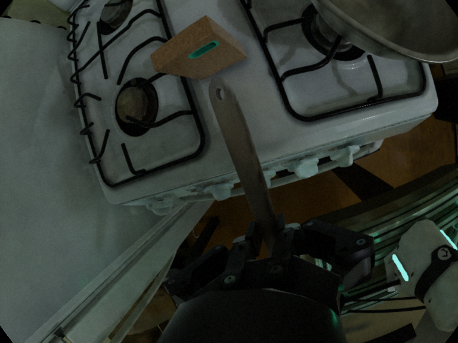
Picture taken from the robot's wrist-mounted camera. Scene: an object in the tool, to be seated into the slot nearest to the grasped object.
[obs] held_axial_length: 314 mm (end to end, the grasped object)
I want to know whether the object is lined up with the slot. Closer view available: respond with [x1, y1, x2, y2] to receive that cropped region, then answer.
[140, 20, 300, 180]
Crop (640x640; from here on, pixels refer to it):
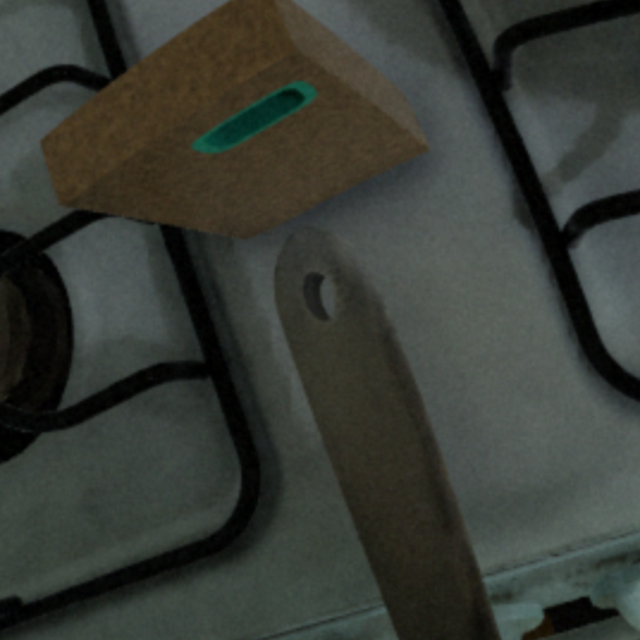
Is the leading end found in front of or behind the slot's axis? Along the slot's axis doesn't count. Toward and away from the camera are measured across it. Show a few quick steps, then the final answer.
Leading end at x=302, y=232, slot at x=255, y=119
Gap along the axis ≈ 28.7 mm
Pushed straight in, it lands at x=260, y=127
Its miss has a component of 9.6 px away from the viewer
Scale that way ≈ 1.92 px/mm
Offset = 9.6 / 1.92 = 5.0 mm
Answer: Behind
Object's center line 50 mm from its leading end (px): x=379, y=442
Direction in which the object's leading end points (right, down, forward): [-0.33, -0.93, -0.14]
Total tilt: 1 degree
